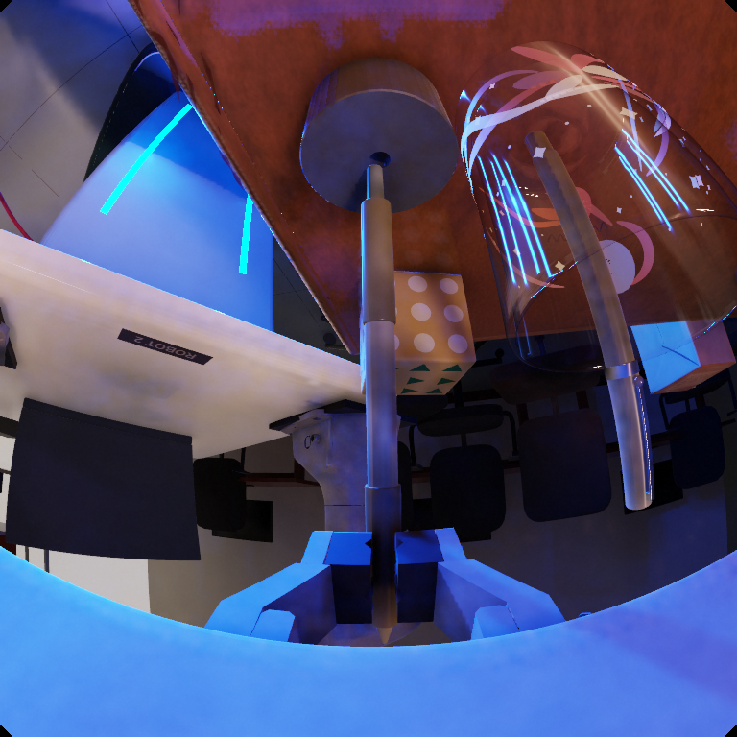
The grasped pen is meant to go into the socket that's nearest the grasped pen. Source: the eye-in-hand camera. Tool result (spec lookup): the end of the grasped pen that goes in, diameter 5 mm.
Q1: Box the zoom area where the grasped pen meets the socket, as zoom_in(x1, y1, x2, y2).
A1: zoom_in(300, 120, 430, 250)
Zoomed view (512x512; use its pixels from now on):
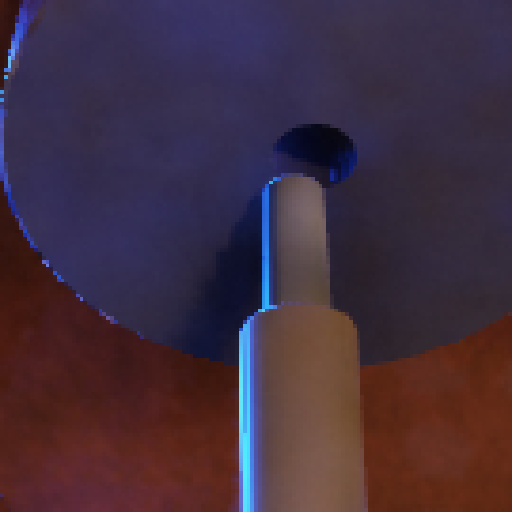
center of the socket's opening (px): (314, 157)
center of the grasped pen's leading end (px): (293, 189)
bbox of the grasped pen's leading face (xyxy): [262, 171, 323, 207]
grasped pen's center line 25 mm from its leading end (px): (302, 453)
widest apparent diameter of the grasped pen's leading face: 61 px
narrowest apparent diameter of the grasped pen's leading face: 36 px
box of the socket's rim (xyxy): [271, 123, 356, 190]
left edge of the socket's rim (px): (271, 160)
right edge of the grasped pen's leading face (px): (324, 188)
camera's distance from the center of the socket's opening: 11.6 cm
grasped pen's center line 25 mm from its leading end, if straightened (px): (307, 397)
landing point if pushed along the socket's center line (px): (293, 183)
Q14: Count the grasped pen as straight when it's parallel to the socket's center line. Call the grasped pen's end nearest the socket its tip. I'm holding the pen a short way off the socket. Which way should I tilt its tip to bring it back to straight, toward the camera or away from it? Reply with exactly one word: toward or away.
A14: away
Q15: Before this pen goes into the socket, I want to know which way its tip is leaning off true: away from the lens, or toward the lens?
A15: Toward the lens
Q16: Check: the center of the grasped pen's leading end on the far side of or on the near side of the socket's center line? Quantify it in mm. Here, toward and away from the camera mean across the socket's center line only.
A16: far side, 2.5 mm
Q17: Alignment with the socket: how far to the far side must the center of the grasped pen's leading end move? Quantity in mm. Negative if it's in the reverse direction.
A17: -2.5
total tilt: 15.1 deg
